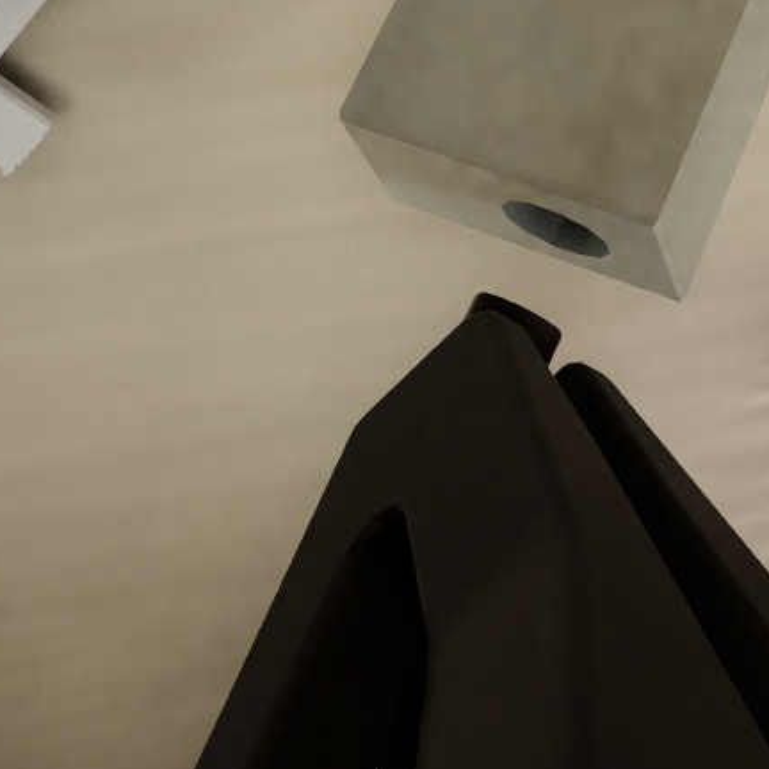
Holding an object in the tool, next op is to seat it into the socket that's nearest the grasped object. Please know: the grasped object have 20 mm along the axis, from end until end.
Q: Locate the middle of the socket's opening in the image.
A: [555, 229]
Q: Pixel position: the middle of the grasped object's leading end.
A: [520, 313]
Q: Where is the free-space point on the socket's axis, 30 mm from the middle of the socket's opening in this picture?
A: [376, 637]
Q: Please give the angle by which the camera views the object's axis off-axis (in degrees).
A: 82
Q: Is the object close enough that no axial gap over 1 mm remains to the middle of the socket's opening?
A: no
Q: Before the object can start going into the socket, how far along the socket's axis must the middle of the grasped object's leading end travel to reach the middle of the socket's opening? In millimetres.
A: 7.6 mm
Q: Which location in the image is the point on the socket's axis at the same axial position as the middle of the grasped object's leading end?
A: [513, 325]
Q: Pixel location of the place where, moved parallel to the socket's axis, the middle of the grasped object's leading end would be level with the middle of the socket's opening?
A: [563, 214]
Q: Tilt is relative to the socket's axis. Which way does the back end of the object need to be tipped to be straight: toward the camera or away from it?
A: The back end needs to be tipped toward the camera.
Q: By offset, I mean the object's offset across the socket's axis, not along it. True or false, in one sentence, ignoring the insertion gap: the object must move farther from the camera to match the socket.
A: True, it must move farther from the camera.
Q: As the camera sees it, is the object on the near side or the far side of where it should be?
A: the near side
